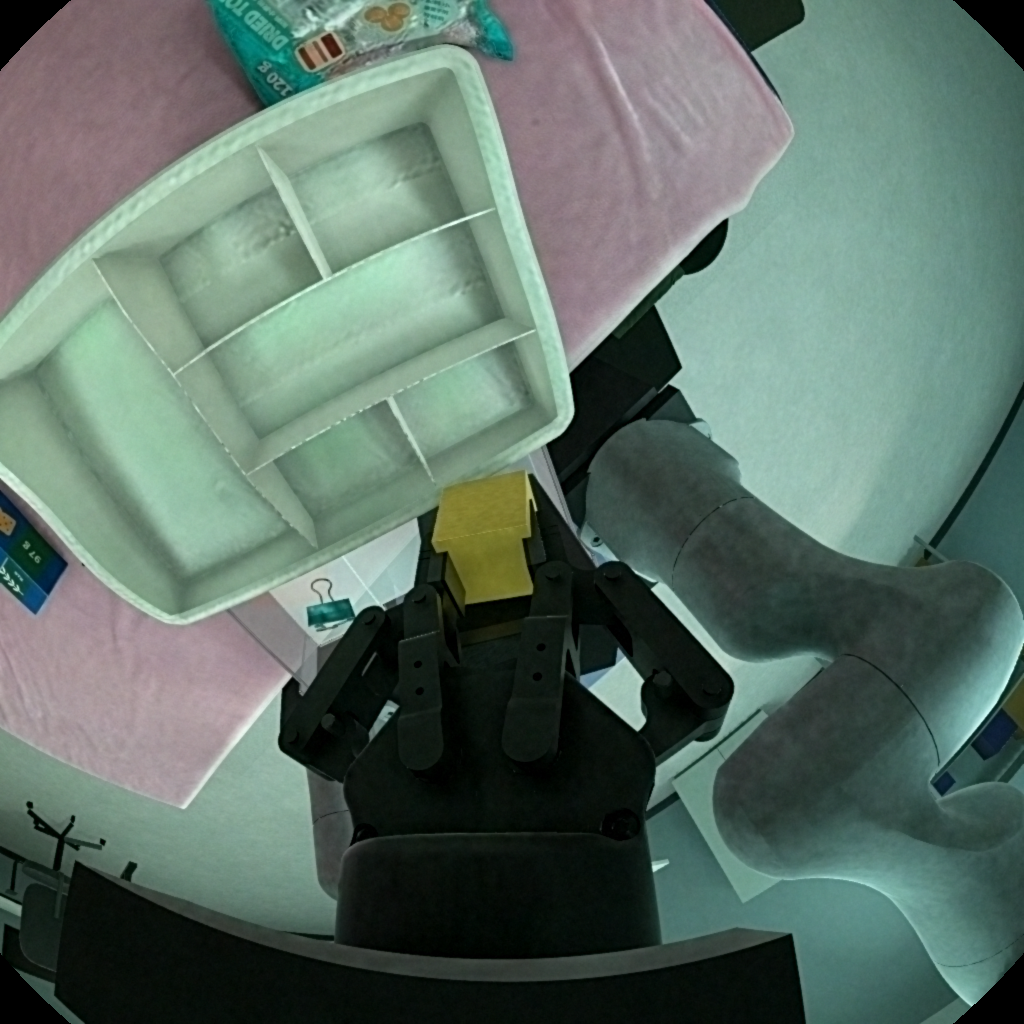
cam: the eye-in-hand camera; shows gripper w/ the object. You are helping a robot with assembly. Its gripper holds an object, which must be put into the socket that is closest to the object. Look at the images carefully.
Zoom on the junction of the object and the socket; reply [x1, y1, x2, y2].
[390, 440, 650, 700]
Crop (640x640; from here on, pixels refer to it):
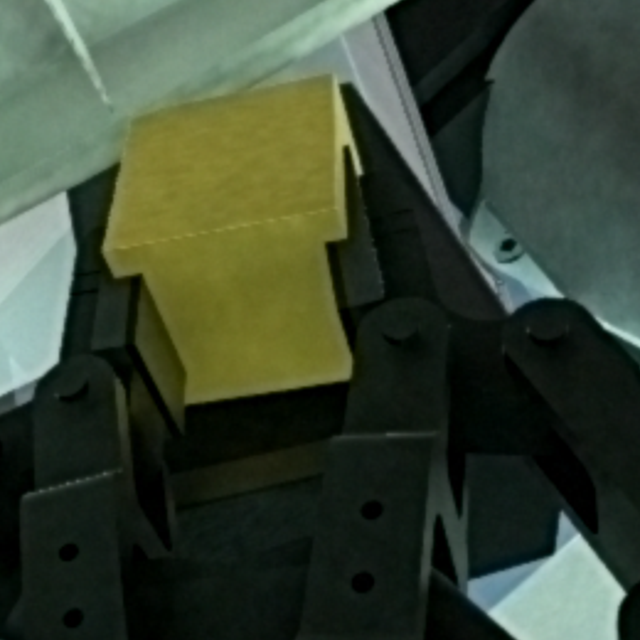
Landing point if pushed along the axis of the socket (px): (286, 361)

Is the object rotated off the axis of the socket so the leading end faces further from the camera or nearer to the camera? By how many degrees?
Further, 4 degrees

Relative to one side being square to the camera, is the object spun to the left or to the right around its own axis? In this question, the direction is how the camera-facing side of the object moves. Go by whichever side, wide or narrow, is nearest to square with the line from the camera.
Left
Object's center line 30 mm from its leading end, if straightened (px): (268, 167)
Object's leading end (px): (282, 314)
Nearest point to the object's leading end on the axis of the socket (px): (245, 332)

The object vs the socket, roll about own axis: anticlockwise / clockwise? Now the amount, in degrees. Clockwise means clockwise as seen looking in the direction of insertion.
Clockwise, 17 degrees

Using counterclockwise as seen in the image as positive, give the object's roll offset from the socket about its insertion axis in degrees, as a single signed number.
-17
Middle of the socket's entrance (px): (251, 379)
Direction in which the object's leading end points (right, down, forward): [0.24, 0.77, 0.59]
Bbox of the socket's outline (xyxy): [133, 296, 384, 475]

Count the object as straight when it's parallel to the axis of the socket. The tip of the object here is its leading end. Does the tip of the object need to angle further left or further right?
Further left

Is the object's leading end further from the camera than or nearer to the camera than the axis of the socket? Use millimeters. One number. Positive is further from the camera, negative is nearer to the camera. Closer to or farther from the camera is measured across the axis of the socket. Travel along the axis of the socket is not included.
4

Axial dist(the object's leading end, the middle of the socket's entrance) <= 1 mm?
No
